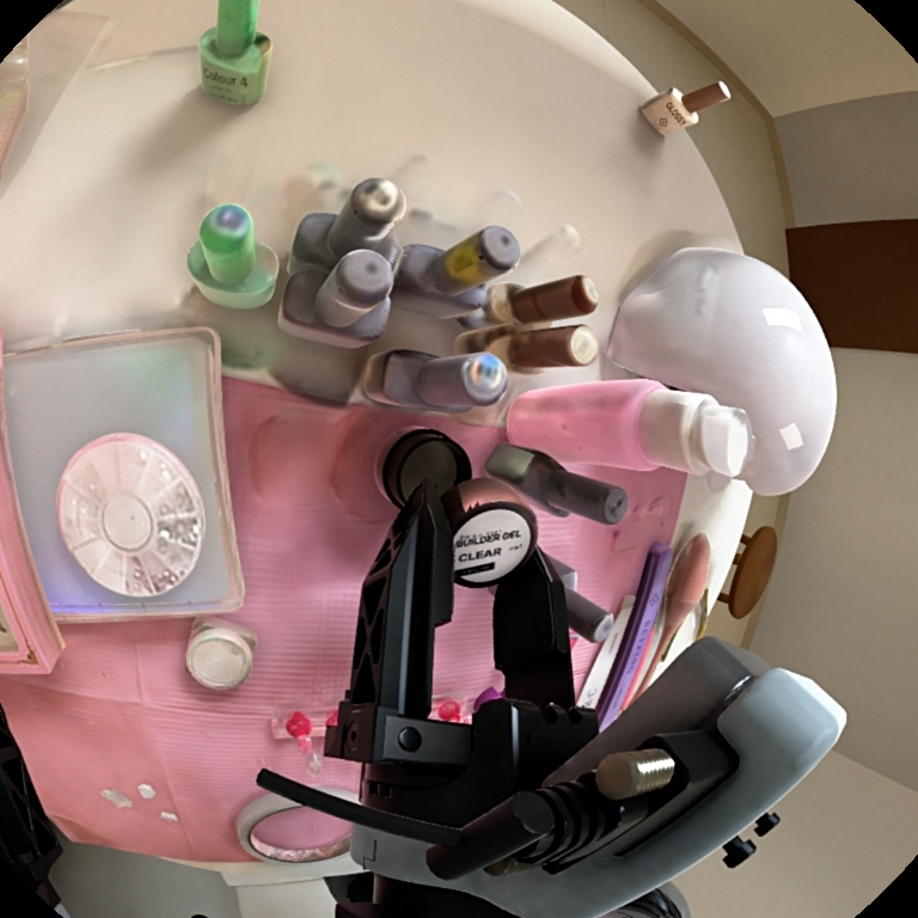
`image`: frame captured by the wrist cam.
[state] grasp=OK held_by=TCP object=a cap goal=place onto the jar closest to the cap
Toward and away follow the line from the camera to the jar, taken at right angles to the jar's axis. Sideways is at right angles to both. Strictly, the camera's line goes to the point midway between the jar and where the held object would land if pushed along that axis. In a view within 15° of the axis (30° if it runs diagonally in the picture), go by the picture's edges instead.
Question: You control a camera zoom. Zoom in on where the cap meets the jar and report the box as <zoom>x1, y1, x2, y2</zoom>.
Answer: <zoom>340, 380, 600, 640</zoom>
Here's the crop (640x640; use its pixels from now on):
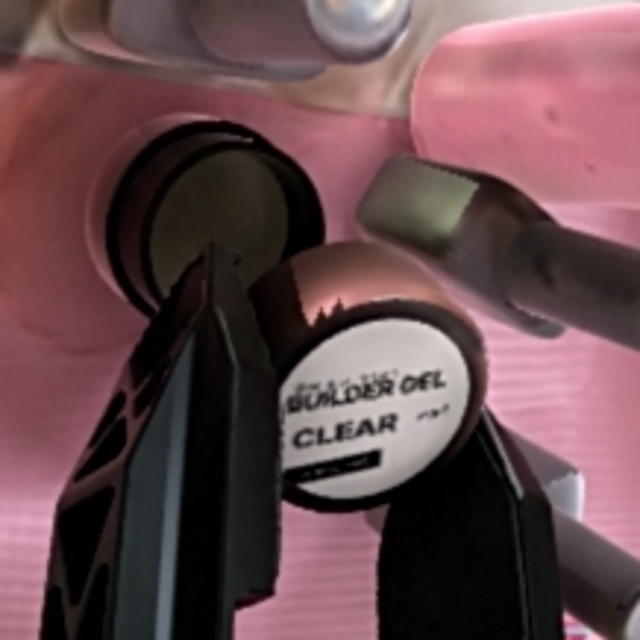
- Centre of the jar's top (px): (237, 242)
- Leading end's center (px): (333, 353)
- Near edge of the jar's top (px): (154, 193)
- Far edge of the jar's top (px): (313, 287)
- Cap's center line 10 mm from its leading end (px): (357, 391)
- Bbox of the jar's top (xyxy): [140, 139, 325, 339]
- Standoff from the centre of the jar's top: 23 mm
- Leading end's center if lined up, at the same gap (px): (303, 276)
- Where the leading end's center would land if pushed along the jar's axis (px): (266, 312)
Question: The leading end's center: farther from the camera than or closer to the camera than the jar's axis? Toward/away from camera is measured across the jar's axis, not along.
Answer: Farther
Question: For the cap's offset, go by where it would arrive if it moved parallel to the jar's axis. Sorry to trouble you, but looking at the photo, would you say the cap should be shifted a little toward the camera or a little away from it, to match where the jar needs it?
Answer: toward
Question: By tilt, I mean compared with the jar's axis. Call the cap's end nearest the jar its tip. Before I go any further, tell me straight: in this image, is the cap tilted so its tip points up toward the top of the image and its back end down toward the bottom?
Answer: Yes
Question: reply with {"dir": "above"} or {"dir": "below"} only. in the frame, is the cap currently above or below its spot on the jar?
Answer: {"dir": "below"}
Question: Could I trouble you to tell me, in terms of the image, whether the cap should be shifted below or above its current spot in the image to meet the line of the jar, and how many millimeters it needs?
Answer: Above, 7 mm
